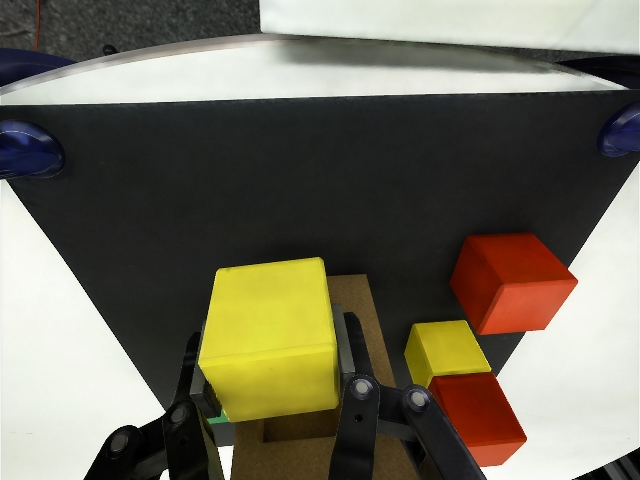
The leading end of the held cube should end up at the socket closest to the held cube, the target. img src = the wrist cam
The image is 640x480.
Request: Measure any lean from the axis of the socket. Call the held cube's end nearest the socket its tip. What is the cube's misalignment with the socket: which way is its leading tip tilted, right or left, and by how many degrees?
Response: Right, 3.9 degrees
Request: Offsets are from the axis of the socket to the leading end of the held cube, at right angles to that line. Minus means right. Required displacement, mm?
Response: -12.3 mm
